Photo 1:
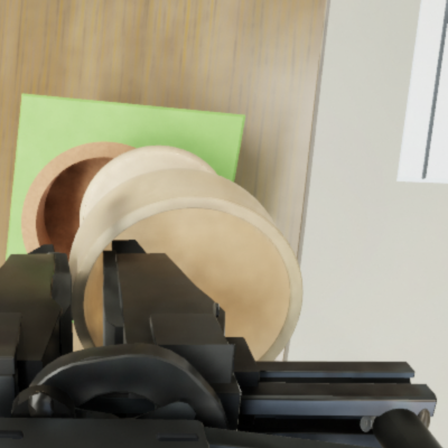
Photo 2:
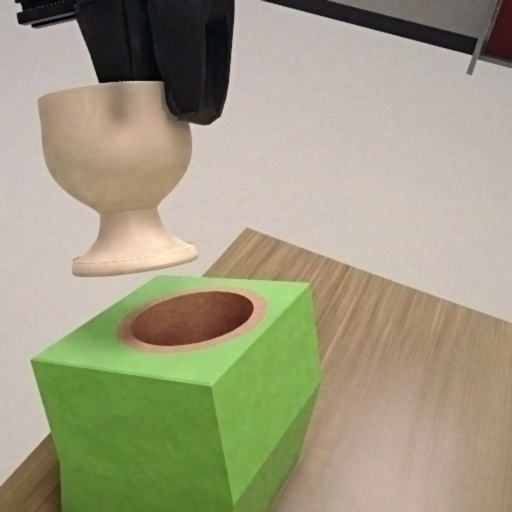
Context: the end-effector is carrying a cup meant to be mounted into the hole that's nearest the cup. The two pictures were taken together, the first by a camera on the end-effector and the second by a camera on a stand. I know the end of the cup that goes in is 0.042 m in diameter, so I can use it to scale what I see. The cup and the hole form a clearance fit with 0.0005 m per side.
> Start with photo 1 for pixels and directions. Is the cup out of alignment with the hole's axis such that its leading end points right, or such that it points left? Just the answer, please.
left

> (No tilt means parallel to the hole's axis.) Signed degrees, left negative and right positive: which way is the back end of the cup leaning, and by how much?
+3°

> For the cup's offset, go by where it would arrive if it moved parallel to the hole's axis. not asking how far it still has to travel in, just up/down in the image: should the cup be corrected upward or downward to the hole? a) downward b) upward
a

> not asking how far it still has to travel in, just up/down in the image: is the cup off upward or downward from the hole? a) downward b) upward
b

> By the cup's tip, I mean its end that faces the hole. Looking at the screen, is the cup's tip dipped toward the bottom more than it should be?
No

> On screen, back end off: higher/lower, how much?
Lower, 12°
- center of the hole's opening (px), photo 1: (101, 224)
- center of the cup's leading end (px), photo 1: (152, 217)
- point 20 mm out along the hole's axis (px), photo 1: (101, 233)
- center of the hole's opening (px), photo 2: (192, 316)
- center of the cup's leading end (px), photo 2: (136, 265)
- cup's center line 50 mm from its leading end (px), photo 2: (115, 114)
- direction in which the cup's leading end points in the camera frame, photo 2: [0.12, 0.99, 0.12]
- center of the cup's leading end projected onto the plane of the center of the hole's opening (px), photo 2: (148, 321)
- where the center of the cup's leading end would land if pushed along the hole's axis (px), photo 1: (148, 209)
